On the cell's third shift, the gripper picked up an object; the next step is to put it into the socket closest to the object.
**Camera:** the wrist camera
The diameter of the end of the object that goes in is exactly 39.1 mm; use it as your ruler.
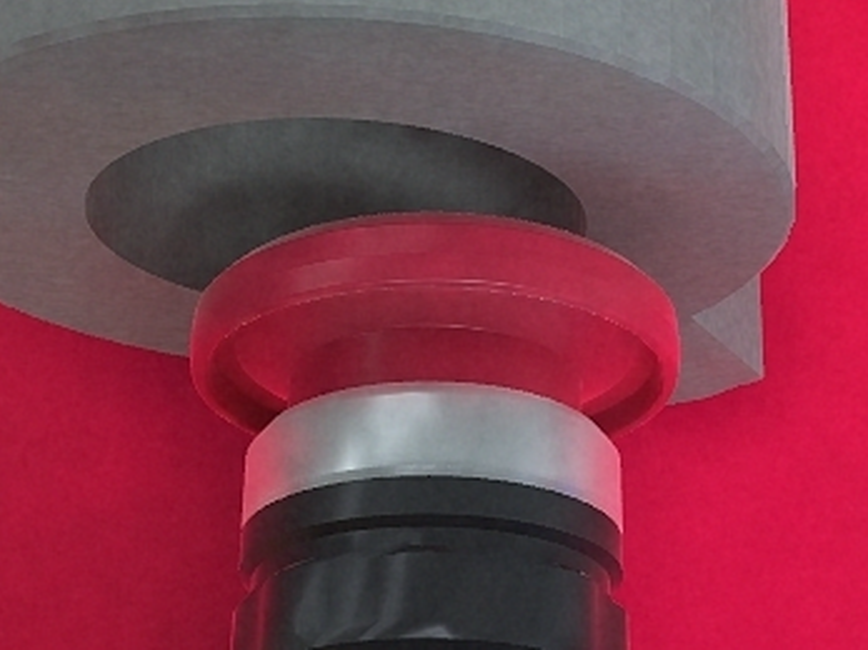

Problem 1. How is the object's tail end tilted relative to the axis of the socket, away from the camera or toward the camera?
Toward

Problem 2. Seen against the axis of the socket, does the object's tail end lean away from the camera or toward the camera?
Toward

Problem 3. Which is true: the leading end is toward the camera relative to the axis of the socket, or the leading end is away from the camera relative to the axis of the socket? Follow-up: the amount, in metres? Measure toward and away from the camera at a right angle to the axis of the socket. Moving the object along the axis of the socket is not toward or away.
Away, 0.002 m

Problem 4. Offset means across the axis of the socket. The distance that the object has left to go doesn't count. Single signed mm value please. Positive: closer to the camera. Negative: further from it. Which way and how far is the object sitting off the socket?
-2

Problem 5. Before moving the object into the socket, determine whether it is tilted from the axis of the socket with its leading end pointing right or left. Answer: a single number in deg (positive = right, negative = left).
-1
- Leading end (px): (436,291)
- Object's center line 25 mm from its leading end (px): (431,596)
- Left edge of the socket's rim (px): (85,215)
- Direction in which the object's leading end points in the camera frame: [0.00, -0.84, 0.55]
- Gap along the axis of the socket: 0.005 m
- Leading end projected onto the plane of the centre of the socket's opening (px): (438,234)
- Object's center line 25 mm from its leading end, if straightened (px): (427,601)
